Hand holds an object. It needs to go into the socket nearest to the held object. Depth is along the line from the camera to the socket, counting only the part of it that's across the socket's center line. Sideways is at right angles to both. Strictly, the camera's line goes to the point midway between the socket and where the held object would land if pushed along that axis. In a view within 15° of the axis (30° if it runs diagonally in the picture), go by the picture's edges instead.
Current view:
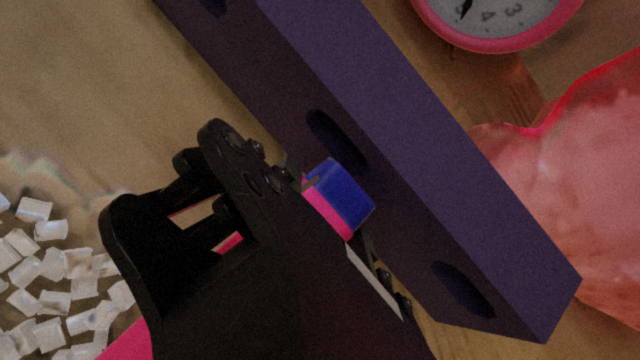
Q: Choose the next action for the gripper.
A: Tilt the object's rear end 14° towards the camera, pivoting on its leading end. Shift the object 12.8 mm left. Then push it straight in.
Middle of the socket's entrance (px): (337, 143)
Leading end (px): (351, 183)
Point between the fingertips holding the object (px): (314, 207)
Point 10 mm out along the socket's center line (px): (317, 162)
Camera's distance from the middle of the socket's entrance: 14.9 cm
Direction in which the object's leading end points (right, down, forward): [0.72, -0.68, 0.15]
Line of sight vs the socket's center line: 62°
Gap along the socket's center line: 6.3 mm
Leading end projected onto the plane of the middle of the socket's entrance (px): (363, 170)
